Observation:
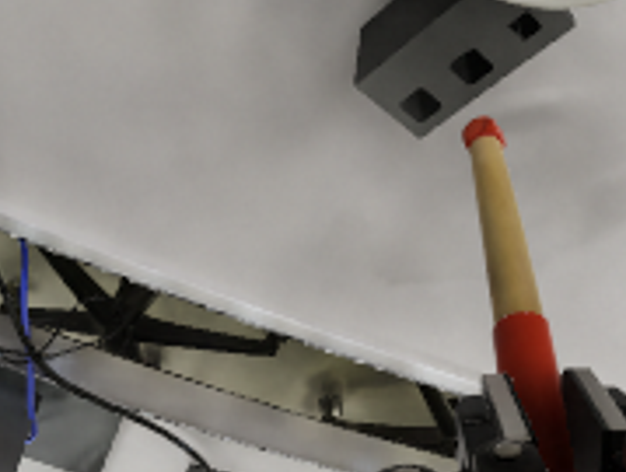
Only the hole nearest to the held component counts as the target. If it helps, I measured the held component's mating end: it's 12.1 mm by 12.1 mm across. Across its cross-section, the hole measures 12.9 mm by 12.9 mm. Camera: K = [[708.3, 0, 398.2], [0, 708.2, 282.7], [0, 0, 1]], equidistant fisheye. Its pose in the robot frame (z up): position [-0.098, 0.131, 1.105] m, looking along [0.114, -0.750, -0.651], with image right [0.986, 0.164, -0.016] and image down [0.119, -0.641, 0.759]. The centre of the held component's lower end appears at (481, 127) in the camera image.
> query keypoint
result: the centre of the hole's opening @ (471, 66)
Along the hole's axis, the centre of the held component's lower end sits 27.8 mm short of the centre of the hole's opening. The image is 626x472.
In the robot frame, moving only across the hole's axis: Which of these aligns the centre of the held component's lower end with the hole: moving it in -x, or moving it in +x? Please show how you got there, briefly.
Move right ≈ -1.0 mm, along [0.94, 0.33, 0.00]
Move away from the camera ≈ -7.7 mm, along [0.33, -0.94, 0.00]
x: -1.0 × 0.94 + -7.7 × 0.33 = -3.5 mm
Answer: -x
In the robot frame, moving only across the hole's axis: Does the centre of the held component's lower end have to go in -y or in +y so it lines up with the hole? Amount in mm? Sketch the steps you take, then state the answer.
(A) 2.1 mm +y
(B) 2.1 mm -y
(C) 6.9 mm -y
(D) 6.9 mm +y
Move right ≈ -1.0 mm, along [0.94, 0.33, 0.00]
Move away from the camera ≈ -7.7 mm, along [0.33, -0.94, 0.00]
y: -1.0 × 0.33 + -7.7 × -0.94 = 6.9 mm
Answer: D
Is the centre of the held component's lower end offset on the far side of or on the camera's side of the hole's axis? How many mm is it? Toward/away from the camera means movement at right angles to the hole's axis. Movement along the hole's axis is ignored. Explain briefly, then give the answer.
Leading end at (481, 127), hole at (471, 66)
Gap along the axis ≈ 27.8 mm
Pushed straight in, it lands at (476, 83)
Its miss has a component of 17.0 px away from the camera
Scale that way ≈ 2.22 px/mm
Offset = 17.0 / 2.22 = 7.7 mm
Answer: Far side, 7.7 mm
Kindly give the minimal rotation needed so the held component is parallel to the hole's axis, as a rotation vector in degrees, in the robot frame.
[0, -3, 0]
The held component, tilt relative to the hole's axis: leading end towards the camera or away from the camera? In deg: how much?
Towards, 1°
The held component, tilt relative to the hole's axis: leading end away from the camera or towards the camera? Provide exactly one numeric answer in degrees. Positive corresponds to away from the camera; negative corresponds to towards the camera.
-1
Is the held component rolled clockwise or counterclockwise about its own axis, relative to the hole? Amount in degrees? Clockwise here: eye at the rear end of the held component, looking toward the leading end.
Can't tell exactly from this view: somewhere between 33° clockwise and 2° clockwise. A closer look or another angle would help.
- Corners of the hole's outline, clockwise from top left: (446, 66), (472, 46), (495, 67), (469, 87)
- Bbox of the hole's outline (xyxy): [446, 46, 495, 87]
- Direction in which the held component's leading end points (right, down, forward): [-0.04, -0.76, 0.64]
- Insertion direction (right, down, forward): [0.02, -0.76, 0.65]
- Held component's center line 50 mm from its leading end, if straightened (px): (493, 228)
